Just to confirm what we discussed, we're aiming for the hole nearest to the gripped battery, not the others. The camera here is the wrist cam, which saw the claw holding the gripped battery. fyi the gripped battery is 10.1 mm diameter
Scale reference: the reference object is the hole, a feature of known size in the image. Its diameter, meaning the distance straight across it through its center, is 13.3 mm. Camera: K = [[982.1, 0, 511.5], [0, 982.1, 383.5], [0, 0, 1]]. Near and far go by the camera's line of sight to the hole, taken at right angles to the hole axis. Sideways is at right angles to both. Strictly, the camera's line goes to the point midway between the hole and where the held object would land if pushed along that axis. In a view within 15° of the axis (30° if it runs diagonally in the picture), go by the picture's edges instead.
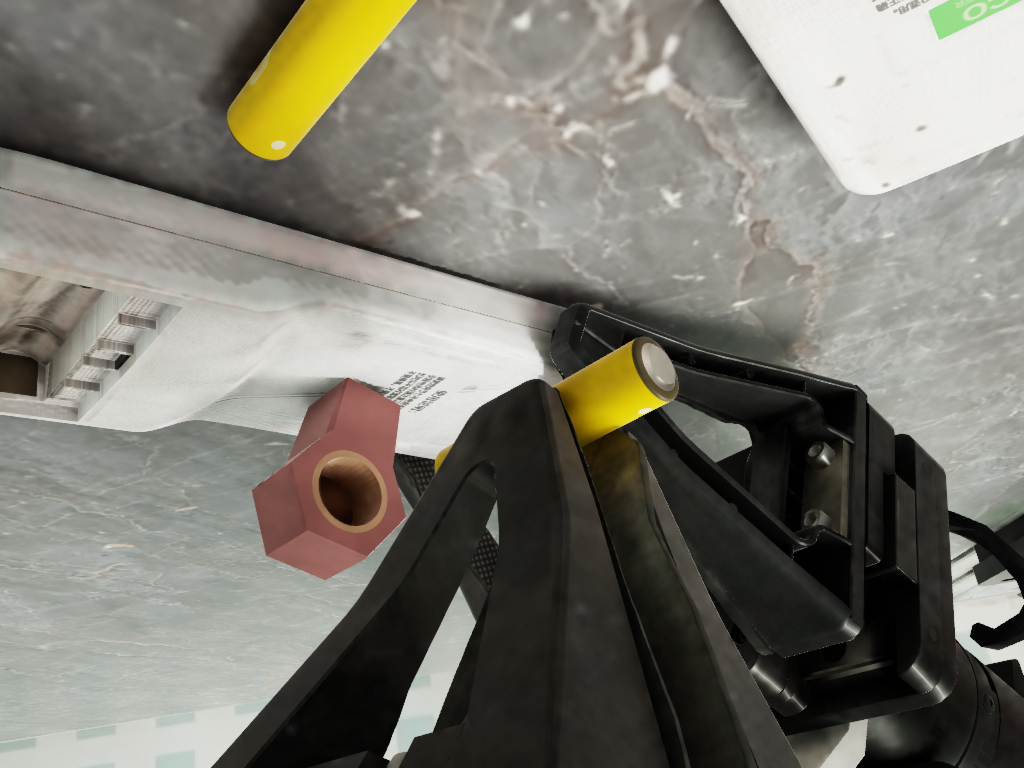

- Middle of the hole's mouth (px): (350,490)
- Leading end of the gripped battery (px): (451,479)
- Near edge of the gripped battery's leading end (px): (434,490)
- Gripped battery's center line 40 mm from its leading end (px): (642,375)
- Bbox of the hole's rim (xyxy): [318, 456, 381, 525]
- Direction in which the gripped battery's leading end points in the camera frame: [-0.71, 0.42, 0.56]
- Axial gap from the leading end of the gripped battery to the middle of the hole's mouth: 25.4 mm
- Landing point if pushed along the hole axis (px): (369,525)
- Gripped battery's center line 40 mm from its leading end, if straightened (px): (623,382)
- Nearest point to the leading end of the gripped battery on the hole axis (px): (430,440)
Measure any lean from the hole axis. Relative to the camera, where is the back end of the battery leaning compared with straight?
Away from the camera
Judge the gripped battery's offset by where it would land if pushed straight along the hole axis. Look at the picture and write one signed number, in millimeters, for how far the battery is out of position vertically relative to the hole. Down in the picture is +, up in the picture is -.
+7.2 mm
